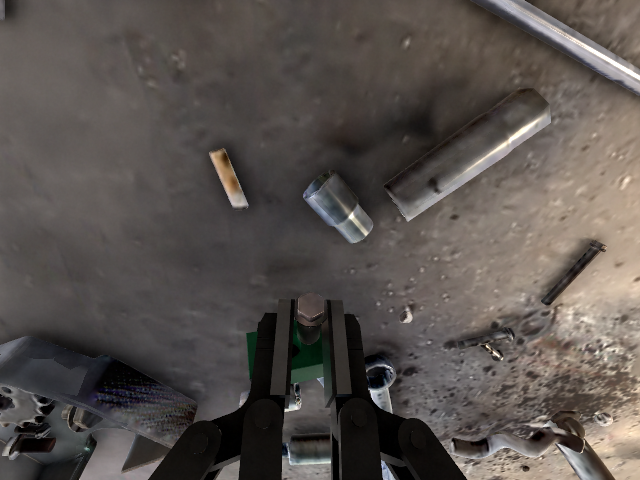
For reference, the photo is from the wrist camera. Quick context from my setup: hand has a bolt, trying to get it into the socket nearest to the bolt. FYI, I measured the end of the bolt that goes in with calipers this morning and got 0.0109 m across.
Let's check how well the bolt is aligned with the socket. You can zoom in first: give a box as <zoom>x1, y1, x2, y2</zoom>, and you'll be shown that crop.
<zoom>270, 280, 380, 390</zoom>
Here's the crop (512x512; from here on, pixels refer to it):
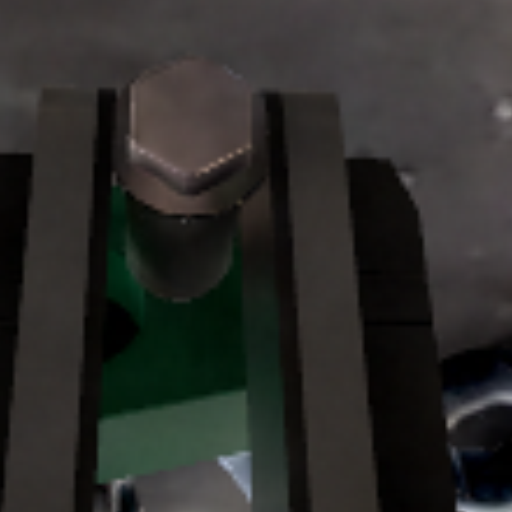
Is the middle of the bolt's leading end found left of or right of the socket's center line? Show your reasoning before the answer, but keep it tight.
Leading end at (178, 248), socket at (86, 304)
Gap along the axis ≈ 13.9 mm
Pushed straight in, it lands at (174, 290)
Its miss has a component of 87.2 px right
Scale that way ≈ 9.2 px/mm
Offset = 87.2 / 9.2 = 9.5 mm
=> Right
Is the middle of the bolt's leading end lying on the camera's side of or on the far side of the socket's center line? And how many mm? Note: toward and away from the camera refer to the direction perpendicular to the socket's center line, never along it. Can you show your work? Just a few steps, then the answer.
Leading end at (178, 248), socket at (86, 304)
Gap along the axis ≈ 13.9 mm
Pushed straight in, it lands at (174, 290)
Its miss has a component of 13.9 px away from the camera
Scale that way ≈ 9.31 px/mm
Offset = 13.9 / 9.31 = 1.5 mm
=> Far side, 1.5 mm
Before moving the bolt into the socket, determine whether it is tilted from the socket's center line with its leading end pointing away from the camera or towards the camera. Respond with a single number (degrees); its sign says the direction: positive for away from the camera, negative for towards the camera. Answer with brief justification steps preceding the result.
Leading end at (178, 248)
30 mm back along its center line: (192, 112)
If it were straight, that would be at (191, 130)
The difference has a component of 18.0 px away from the camera
At about 11.15 px/mm, that's 18.0 / 11.15 = 1.6 mm
Its tail end leans asin(1.6 / 30) = 3° that way, so its leading end points towards the camera
=> -3
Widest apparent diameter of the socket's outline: 123 px
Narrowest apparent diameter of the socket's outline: 115 px
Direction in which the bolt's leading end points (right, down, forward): [-0.07, 0.62, 0.78]
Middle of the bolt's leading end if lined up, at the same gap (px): (84, 262)
